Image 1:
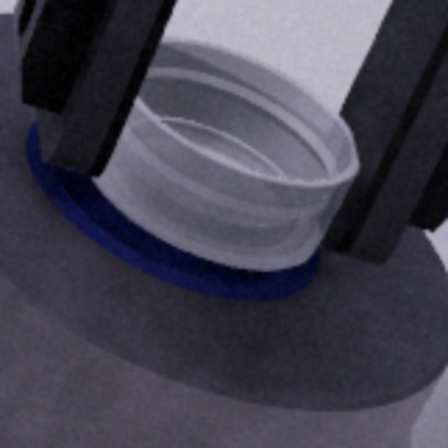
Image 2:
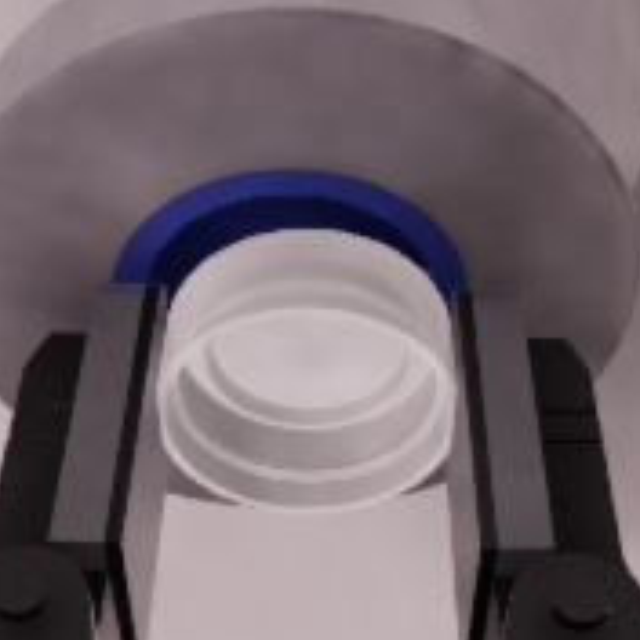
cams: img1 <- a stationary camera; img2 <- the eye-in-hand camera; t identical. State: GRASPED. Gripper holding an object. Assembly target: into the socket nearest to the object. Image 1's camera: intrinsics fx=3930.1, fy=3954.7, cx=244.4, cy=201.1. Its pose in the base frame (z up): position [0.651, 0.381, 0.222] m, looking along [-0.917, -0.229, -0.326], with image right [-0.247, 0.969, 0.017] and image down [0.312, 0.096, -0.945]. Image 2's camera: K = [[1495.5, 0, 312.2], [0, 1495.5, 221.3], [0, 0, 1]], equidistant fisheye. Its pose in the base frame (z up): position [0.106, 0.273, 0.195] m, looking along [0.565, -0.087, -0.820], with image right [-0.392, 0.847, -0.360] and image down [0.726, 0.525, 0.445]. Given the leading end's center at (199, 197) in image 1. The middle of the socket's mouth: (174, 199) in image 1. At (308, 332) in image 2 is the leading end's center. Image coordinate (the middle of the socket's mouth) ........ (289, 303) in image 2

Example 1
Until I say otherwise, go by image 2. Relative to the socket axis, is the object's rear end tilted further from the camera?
No
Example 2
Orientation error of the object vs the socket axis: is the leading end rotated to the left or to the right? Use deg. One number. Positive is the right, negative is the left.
1
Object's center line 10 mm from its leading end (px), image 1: (230, 130)
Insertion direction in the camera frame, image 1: [-0.41, 0.79, 0.46]
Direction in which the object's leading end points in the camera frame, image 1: [-0.39, 0.82, 0.43]
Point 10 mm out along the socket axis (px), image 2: (289, 371)
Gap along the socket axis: 2.4 mm
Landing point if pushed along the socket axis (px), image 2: (308, 316)
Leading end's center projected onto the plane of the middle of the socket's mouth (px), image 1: (191, 213)
